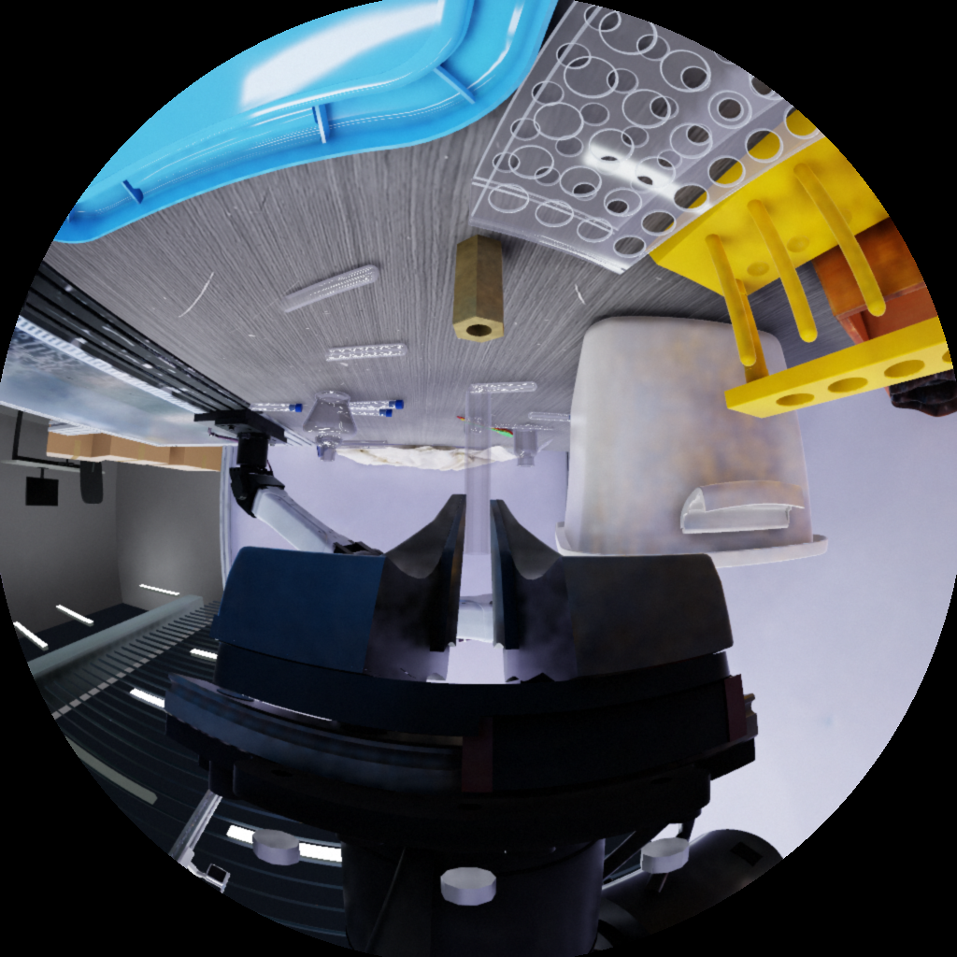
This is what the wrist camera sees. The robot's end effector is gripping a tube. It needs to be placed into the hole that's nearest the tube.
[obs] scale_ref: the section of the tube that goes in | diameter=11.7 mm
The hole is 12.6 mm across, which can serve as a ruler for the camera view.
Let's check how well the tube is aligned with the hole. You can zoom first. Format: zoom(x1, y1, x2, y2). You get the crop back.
zoom(400, 290, 590, 480)
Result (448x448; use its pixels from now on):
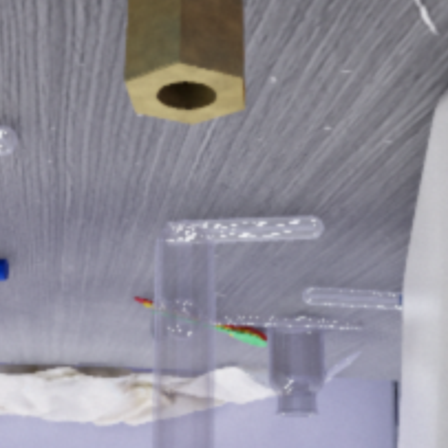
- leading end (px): [185, 222]
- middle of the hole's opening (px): [186, 96]
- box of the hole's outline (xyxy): [156, 81, 216, 109]
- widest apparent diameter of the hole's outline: 60 px
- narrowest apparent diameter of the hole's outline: 28 px
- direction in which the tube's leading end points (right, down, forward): [0.01, -0.99, 0.11]
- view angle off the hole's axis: 61°
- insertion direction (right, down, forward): [0.01, -1.00, 0.07]
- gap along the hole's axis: 29.0 mm
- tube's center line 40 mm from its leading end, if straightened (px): [183, 419]
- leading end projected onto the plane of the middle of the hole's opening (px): [187, 97]
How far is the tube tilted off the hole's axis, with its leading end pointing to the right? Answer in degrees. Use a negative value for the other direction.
0
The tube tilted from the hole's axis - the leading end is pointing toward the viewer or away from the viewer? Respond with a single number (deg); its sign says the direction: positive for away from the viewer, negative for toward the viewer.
+3
